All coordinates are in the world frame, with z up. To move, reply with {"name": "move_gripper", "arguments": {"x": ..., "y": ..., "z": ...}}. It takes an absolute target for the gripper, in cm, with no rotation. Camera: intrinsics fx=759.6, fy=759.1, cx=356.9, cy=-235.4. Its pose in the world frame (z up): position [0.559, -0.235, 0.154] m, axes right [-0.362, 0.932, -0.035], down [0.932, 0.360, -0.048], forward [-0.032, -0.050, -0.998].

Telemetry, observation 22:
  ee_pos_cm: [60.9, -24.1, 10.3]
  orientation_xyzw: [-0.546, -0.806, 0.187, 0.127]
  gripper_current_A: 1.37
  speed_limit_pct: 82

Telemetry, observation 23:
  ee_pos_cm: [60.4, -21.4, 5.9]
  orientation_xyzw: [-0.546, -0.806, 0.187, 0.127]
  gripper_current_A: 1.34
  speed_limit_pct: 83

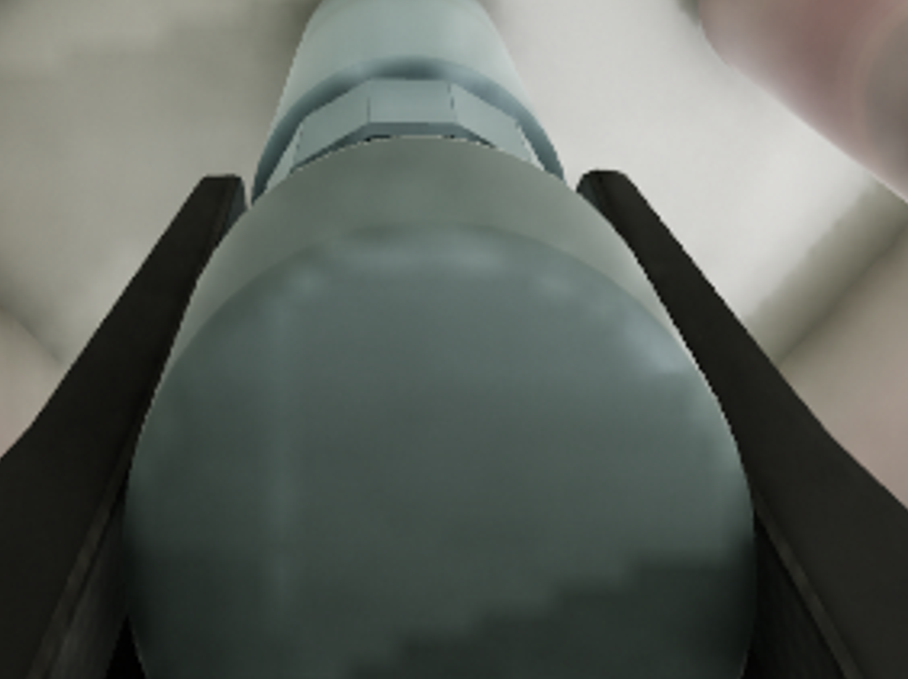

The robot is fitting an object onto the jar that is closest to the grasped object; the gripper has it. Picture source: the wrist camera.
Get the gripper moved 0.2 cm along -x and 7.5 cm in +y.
{"name": "move_gripper", "arguments": {"x": 60.2, "y": -13.9, "z": 5.9}}

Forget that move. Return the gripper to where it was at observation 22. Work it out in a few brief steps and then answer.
Now at [60.4, -21.4, 5.9]
Move by [0.5, -2.7, 4.4]
x: 60.4 + 0.5 = 60.9
y: -21.4 - 2.7 = -24.1
z: 5.9 + 4.4 = 10.3
Answer: {"name": "move_gripper", "arguments": {"x": 60.9, "y": -24.1, "z": 10.3}}

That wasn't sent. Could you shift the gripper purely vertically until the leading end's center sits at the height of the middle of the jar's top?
{"name": "move_gripper", "arguments": {"x": 60.4, "y": -21.4, "z": 4.4}}
